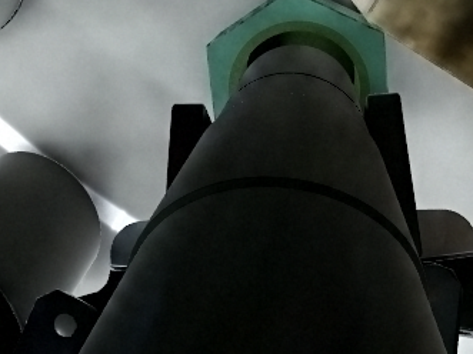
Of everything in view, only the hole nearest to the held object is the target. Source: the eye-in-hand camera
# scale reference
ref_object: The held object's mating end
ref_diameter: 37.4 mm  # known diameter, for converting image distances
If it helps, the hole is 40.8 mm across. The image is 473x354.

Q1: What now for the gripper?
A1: It's lined up and straight, so push it straight in.

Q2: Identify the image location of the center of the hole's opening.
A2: [299, 90]

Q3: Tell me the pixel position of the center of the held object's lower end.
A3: [296, 102]

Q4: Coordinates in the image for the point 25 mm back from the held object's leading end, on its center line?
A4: [293, 124]

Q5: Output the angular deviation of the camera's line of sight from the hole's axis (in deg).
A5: 14°

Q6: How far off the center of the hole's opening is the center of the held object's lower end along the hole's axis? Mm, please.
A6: Hard to tell from nearly end-on: roughly 2 to 23 mm. A look from the side would help.

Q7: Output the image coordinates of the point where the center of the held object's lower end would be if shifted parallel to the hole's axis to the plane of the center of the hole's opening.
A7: [297, 93]

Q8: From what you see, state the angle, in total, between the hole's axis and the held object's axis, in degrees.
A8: 2°
